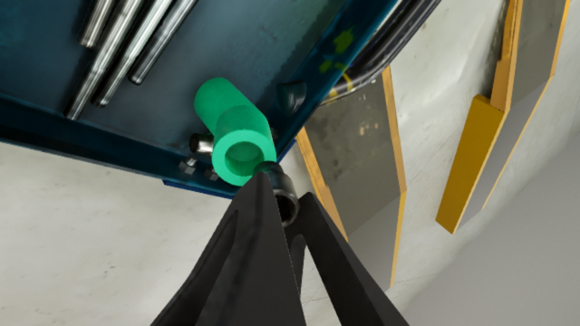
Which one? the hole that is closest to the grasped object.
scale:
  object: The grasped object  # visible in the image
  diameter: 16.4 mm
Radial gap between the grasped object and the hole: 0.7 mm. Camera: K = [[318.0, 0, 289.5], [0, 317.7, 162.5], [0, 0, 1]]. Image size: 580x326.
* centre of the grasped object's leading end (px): (267, 173)

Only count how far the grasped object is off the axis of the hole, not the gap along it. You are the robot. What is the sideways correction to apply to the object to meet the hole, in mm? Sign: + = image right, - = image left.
-9 mm

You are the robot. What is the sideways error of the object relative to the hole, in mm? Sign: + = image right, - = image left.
+9 mm
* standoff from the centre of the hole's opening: 20 mm

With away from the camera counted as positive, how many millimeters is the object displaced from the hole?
-2 mm
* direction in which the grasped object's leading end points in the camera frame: [-0.17, -0.47, 0.87]
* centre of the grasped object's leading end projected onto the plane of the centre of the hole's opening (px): (263, 152)
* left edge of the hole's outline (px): (224, 161)
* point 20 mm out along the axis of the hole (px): (245, 182)
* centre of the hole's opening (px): (244, 159)
